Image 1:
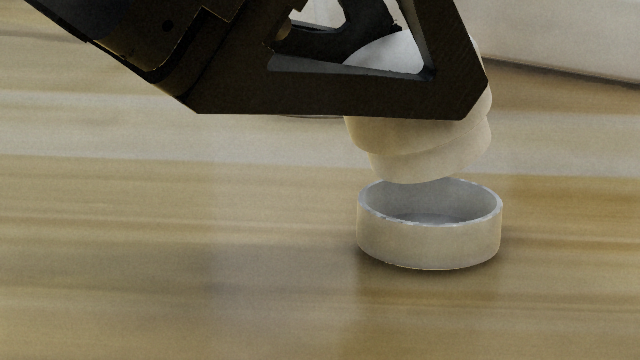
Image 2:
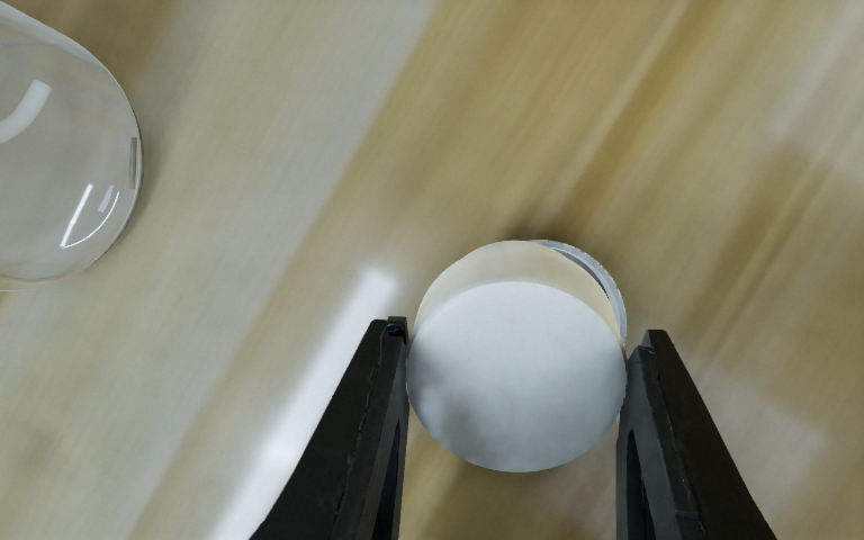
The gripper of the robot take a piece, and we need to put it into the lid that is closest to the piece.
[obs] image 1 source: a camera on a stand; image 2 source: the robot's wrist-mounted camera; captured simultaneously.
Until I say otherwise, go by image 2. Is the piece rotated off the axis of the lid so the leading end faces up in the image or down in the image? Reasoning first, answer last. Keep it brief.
Leading end at (514, 315)
20 mm back along its center line: (514, 370)
If it were straight, that would be at (517, 327)
The difference has a component of 44.4 px down in the image
At about 6.44 px/mm, that's 44.4 / 6.44 = 6.9 mm
Its tail end leans asin(6.9 / 20) = 20° that way, so its leading end points up in the image
=> up
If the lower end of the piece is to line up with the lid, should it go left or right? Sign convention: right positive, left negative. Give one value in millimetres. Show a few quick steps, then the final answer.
Leading end at (514, 315), lid at (539, 325)
Gap along the axis ≈ 10.1 mm
Pushed straight in, it lands at (513, 310)
Its miss has a component of 26.3 px left
Scale that way ≈ 5.15 px/mm
Offset = 26.3 / 5.15 = 5.1 mm
=> 5.1
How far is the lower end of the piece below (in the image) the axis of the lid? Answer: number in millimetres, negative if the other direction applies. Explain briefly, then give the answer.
Leading end at (514, 315), lid at (539, 325)
Gap along the axis ≈ 10.1 mm
Pushed straight in, it lands at (513, 310)
Its miss has a component of 14.9 px up in the image
Scale that way ≈ 5.09 px/mm
Offset = 14.9 / 5.09 = 2.9 mm
=> -2.9
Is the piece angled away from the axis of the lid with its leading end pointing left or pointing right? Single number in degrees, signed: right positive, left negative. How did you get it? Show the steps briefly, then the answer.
Leading end at (514, 315)
20 mm back along its center line: (514, 370)
If it were straight, that would be at (517, 327)
The difference has a component of 2.9 px left
At about 6.51 px/mm, that's 2.9 / 6.51 = 0.4 mm
Its tail end leans asin(0.4 / 20) = 1° that way, so its leading end points right
=> 1
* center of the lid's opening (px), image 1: (430, 199)
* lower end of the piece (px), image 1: (430, 149)
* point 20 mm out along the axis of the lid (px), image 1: (434, 117)
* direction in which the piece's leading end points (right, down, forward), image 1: [0.28, 0.84, 0.47]
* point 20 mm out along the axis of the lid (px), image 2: (546, 338)
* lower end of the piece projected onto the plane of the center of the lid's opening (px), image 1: (428, 190)
